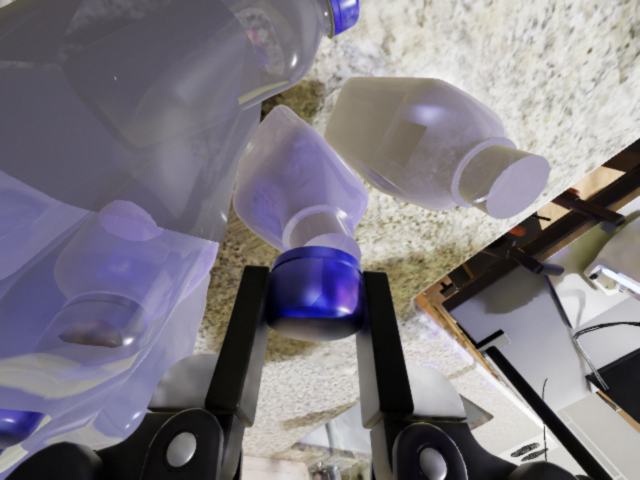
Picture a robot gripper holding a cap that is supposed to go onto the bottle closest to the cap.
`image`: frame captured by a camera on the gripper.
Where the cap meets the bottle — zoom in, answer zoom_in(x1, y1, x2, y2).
zoom_in(230, 190, 390, 350)
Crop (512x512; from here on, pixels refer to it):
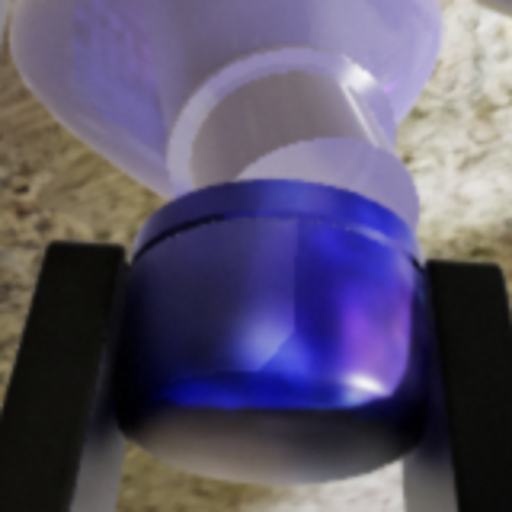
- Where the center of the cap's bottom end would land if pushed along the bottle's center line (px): [263, 219]

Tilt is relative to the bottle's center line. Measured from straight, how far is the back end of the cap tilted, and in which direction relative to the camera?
15°, away from the camera

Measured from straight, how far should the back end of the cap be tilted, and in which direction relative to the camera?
15°, toward the camera
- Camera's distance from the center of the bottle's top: 9.4 cm
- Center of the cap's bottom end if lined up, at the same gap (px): [333, 276]
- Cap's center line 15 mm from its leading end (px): [272, 401]
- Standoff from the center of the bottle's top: 8 mm
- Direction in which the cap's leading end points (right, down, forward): [0.03, -0.78, 0.62]
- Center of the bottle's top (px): [315, 231]

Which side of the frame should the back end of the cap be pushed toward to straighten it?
Right

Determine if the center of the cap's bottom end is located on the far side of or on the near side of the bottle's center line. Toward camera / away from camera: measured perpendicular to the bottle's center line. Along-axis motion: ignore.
Near side

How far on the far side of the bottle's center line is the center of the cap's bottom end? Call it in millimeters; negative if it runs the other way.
-4
